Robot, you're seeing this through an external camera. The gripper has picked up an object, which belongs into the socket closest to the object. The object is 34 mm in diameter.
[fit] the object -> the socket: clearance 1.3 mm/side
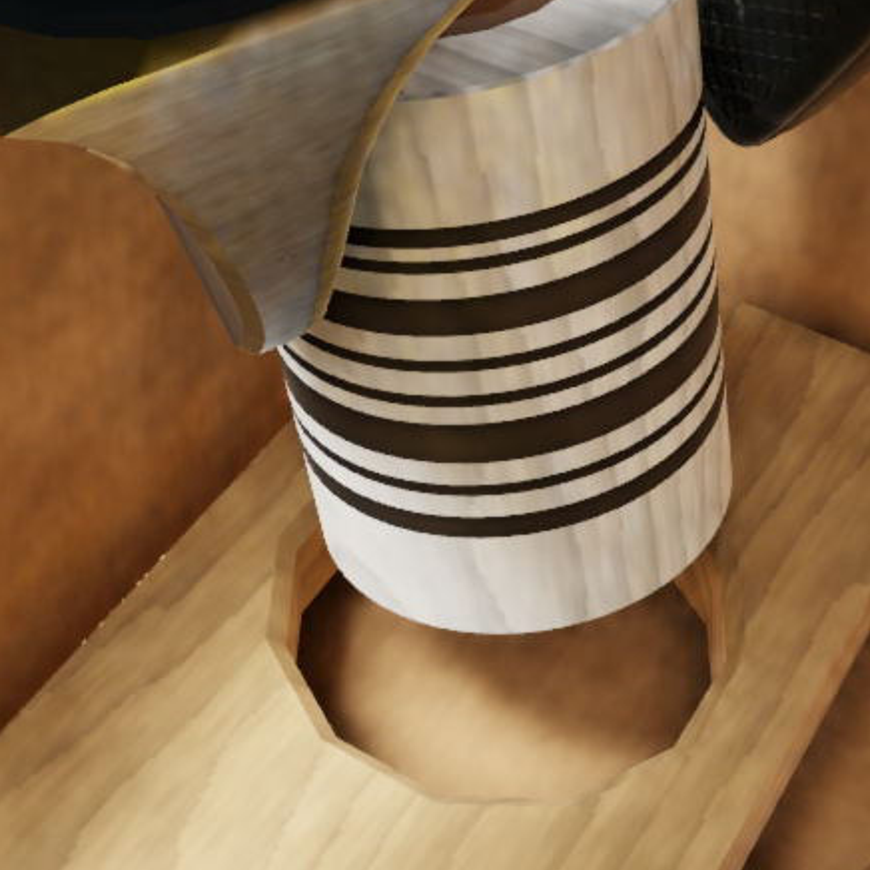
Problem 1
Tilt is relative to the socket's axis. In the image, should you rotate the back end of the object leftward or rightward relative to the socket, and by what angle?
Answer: Rightward, 10°

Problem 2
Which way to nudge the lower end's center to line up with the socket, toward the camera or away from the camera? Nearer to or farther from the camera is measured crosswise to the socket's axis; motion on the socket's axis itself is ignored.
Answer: toward

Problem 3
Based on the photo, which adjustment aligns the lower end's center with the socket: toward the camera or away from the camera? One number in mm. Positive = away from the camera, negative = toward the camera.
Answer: -4.8

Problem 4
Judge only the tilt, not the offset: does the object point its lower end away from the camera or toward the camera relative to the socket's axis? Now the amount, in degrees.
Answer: toward, 9°

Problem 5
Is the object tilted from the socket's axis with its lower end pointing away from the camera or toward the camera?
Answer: toward

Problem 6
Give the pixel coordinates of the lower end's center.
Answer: x=525, y=486

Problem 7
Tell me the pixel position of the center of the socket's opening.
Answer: x=506, y=593

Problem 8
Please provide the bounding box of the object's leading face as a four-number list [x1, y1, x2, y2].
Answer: [322, 361, 731, 636]

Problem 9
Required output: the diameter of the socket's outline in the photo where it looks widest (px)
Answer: 463 px

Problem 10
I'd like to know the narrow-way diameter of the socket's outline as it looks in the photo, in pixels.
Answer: 376 px

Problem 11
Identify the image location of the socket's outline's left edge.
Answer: x=274, y=578

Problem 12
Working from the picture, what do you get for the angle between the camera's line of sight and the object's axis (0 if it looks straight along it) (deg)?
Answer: 50°

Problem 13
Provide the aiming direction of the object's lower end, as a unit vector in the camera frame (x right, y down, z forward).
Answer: [0.13, 0.82, 0.56]

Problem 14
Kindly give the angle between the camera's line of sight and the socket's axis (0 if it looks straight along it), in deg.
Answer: 36°

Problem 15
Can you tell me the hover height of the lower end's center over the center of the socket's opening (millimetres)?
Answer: 8.3 mm

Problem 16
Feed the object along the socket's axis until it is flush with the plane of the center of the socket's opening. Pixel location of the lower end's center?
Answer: x=521, y=548
